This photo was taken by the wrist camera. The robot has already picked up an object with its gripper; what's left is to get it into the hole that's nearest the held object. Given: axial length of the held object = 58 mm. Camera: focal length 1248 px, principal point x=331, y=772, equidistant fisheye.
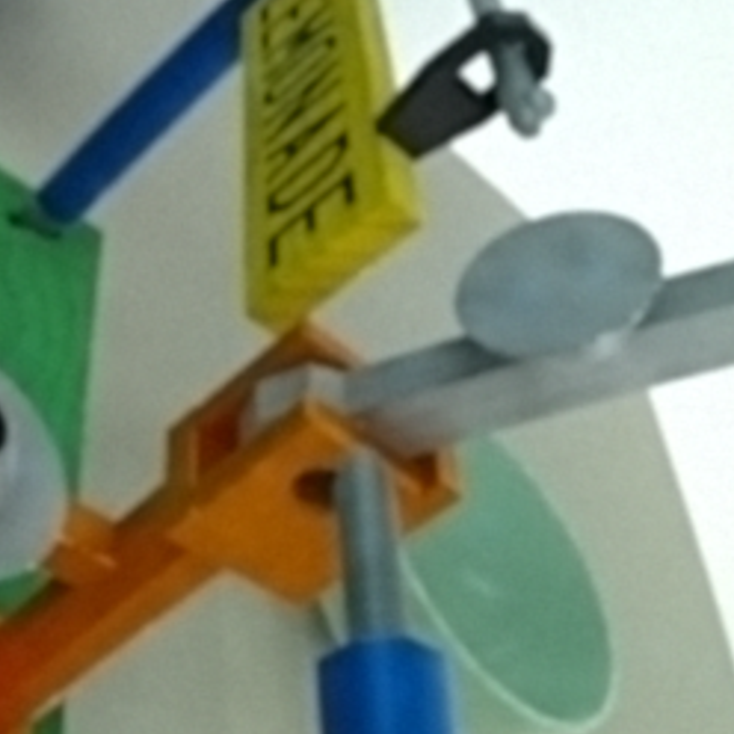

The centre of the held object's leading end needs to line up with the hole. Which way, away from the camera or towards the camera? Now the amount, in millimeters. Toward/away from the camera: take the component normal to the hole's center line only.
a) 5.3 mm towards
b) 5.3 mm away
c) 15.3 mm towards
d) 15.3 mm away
d

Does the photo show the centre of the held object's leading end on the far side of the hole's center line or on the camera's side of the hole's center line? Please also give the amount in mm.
15.3 mm to the camera's side

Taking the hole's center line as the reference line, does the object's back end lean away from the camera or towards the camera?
Away
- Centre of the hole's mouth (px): x=319, y=490
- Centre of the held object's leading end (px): x=360, y=457
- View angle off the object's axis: 52°
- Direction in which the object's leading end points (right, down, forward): [-0.06, -0.91, 0.40]
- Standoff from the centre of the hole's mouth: 9.7 mm
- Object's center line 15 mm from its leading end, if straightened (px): x=371, y=572
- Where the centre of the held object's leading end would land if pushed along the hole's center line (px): x=354, y=392
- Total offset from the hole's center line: 16.0 mm
